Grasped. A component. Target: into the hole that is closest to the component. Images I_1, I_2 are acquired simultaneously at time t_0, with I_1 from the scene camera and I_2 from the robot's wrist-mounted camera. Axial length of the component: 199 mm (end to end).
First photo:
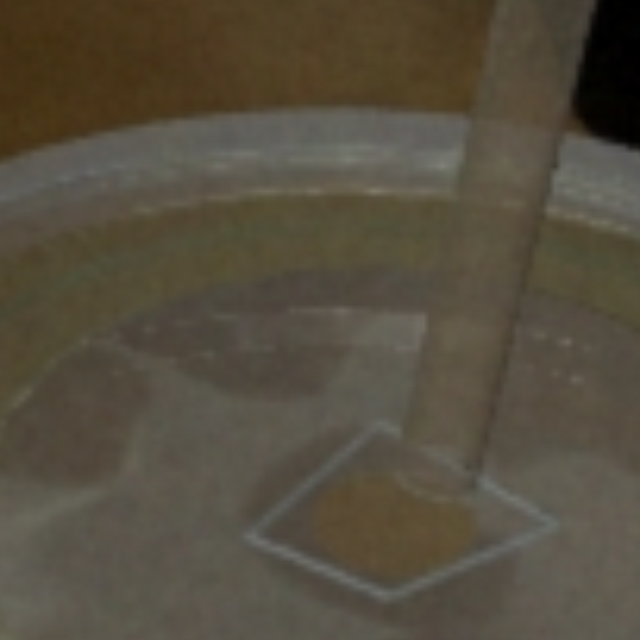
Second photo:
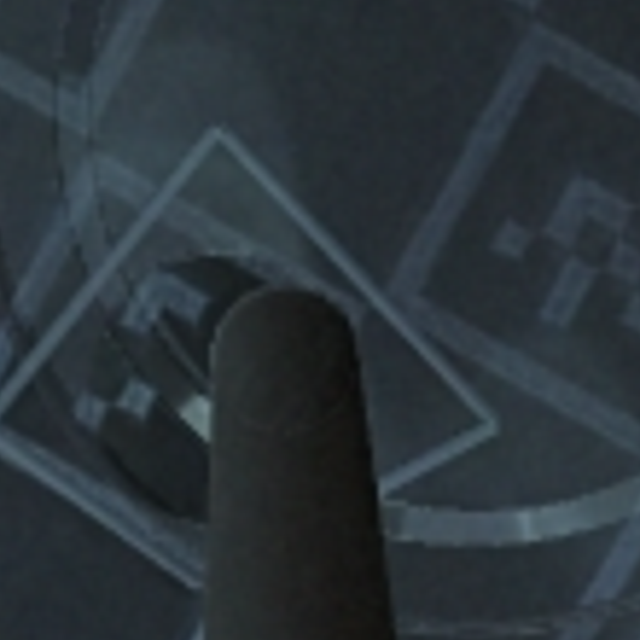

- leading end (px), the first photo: (436, 472)
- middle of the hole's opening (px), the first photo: (408, 504)
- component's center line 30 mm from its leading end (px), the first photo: (520, 111)
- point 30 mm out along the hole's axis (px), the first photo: (418, 142)
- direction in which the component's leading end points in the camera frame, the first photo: [-0.28, 0.72, 0.63]
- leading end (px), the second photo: (286, 359)
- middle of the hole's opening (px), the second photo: (248, 367)
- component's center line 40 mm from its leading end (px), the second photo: (294, 536)
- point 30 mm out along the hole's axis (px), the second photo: (121, 489)
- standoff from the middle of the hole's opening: 2.3 mm
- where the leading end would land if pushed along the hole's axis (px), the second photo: (294, 351)
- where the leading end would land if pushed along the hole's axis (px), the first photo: (435, 497)
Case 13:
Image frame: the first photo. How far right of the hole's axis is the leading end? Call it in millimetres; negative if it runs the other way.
1.8
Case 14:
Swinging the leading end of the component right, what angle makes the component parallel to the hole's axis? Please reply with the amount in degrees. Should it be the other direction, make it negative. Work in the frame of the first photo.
9
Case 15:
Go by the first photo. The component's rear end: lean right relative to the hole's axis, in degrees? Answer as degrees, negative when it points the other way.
9
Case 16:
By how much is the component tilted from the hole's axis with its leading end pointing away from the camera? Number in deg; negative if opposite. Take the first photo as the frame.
-1
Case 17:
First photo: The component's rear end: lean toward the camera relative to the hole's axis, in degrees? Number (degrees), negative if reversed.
-1
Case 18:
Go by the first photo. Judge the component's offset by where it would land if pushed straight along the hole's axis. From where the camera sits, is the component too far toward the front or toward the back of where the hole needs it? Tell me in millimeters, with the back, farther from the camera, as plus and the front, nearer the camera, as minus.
+0.9 mm
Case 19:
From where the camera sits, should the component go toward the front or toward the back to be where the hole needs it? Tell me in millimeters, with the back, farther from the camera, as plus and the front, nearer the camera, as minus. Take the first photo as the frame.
-0.9 mm
